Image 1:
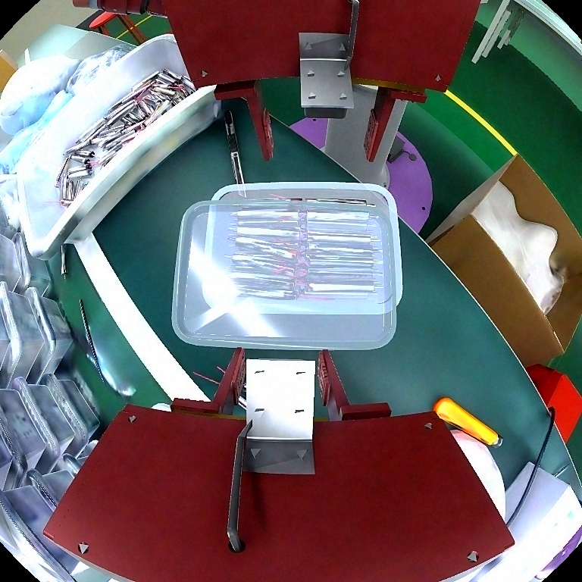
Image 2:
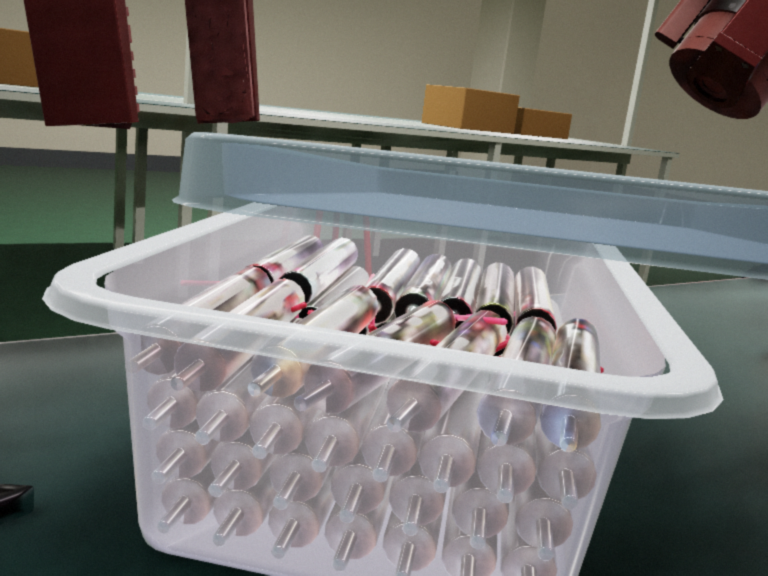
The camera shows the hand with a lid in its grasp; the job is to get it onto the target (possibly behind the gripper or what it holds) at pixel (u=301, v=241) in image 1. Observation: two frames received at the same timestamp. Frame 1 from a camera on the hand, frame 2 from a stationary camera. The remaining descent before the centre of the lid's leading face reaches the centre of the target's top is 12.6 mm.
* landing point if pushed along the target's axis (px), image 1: (286, 275)
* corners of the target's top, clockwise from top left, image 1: (211, 185), (393, 184), (403, 312), (200, 310)
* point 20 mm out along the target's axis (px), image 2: (427, 174)
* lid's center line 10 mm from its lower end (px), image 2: (542, 182)

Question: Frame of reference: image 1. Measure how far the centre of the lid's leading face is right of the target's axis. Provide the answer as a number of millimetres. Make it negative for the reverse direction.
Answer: -13

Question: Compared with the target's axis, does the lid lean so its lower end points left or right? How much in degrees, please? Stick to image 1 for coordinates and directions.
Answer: left, 6°
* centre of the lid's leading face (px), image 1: (285, 272)
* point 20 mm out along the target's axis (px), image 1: (301, 234)
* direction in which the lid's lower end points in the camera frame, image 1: [-0.03, 0.14, 0.99]
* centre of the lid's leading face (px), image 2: (537, 223)
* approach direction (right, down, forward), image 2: [-0.11, 0.96, 0.25]
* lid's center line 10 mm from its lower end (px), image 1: (285, 270)
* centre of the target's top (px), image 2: (417, 247)

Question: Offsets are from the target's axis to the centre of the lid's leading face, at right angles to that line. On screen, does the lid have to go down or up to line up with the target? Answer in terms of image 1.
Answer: Up

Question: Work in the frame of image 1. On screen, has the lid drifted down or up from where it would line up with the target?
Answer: Down
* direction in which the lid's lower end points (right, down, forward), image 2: [-0.11, 0.98, 0.15]

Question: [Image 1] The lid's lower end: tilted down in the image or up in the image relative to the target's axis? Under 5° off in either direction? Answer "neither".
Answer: neither

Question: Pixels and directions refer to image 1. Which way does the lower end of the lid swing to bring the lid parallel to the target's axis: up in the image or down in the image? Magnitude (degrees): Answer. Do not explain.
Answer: up, 1°
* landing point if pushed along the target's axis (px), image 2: (528, 273)

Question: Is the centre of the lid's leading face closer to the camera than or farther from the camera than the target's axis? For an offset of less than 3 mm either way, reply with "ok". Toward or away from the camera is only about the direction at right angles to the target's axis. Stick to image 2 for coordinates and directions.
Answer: closer

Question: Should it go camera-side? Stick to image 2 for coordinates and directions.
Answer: No.

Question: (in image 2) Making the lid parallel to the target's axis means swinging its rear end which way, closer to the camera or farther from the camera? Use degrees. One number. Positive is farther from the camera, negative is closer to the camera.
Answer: -6

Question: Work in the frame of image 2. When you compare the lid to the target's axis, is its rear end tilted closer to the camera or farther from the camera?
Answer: farther
